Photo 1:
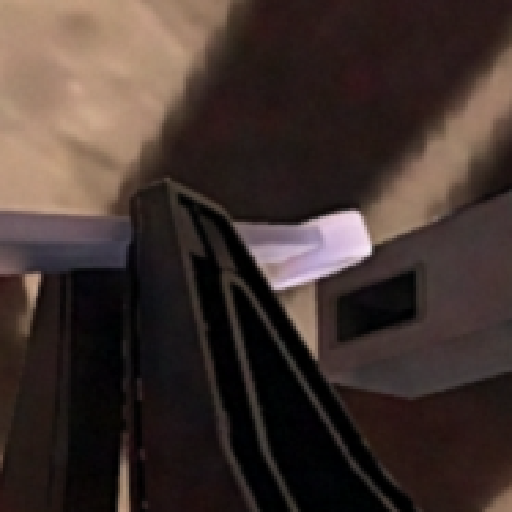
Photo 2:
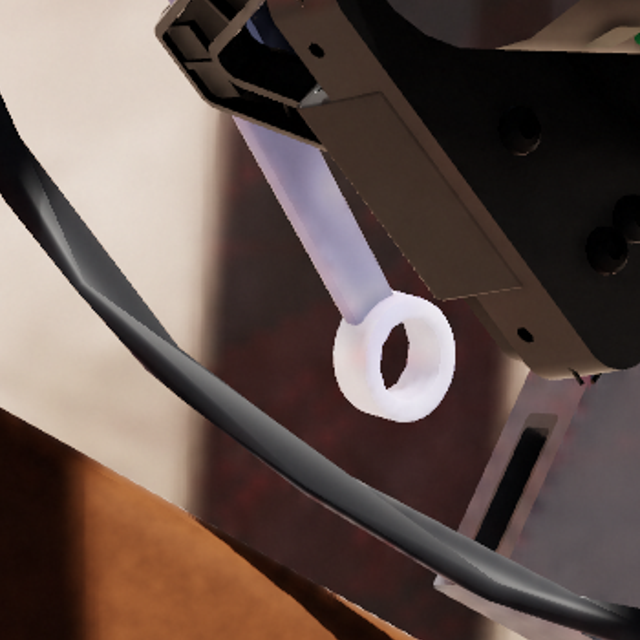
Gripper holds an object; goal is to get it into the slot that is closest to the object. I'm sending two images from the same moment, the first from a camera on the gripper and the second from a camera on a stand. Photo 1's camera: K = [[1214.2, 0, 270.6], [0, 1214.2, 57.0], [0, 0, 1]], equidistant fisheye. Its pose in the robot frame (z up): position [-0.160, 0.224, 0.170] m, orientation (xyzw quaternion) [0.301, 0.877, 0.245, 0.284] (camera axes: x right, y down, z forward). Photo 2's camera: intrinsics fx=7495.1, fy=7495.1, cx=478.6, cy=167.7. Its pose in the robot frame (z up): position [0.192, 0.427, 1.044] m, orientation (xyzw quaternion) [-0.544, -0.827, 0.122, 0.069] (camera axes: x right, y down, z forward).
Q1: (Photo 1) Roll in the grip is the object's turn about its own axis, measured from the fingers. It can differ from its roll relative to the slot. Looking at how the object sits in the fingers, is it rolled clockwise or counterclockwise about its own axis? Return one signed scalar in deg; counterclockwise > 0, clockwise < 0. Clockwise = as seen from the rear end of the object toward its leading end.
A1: -1
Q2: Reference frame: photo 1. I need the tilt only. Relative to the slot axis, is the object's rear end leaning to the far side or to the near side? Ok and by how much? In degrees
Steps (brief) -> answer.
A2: If it were straight, the object would be seen about 49° from end-on
It's seen about 20° from end-on
Its rear end leans 49 - 20 = 29° to the near side, so its leading end points to the far side
Answer: Near side, 29 degrees
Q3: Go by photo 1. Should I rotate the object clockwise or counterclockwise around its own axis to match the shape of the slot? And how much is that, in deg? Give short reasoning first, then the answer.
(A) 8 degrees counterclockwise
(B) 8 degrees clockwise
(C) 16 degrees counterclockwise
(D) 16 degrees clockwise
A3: Across its leading end, its midline runs from (325, 230) to (340, 270)
Matched to the slot, that would run from (328, 229) to (337, 271)
So it's rolled about 8° counterclockwise
Answer: B
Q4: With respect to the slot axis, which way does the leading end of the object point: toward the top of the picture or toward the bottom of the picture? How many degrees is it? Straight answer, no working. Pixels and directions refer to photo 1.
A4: Up, 7 degrees
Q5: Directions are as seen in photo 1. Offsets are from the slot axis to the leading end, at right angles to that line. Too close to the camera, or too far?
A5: Too close.
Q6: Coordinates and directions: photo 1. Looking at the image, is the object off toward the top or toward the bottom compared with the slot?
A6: It's off toward the top of the image.
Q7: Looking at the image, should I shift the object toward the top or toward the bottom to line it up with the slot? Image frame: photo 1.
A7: Shift it toward the bottom of the image.
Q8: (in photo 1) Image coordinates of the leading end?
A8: (333, 250)
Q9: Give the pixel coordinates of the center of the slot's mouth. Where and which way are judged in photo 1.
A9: (375, 307)
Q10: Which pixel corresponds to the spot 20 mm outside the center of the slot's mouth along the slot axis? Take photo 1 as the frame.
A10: (287, 283)
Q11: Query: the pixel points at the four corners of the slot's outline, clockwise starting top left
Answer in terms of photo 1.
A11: (335, 297), (415, 268), (418, 317), (336, 344)
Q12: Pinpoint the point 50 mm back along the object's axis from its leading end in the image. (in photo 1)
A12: (195, 254)
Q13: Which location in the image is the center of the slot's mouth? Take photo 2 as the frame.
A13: (510, 489)
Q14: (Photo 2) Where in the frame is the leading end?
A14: (421, 404)
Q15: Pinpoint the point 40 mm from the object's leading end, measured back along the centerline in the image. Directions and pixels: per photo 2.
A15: (302, 182)
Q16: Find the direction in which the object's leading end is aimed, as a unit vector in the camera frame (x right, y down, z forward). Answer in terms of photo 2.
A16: [0.40, 0.76, 0.51]
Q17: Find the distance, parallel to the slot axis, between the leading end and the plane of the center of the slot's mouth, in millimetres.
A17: 15.1 mm
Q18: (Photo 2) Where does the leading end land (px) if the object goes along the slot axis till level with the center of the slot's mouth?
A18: (510, 453)
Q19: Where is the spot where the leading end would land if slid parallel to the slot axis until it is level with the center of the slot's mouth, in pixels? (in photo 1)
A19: (397, 269)
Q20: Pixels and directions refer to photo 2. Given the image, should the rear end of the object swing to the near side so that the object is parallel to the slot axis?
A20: No
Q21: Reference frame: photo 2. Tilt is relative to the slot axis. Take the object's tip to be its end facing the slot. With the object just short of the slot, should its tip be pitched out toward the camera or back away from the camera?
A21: Out toward the camera
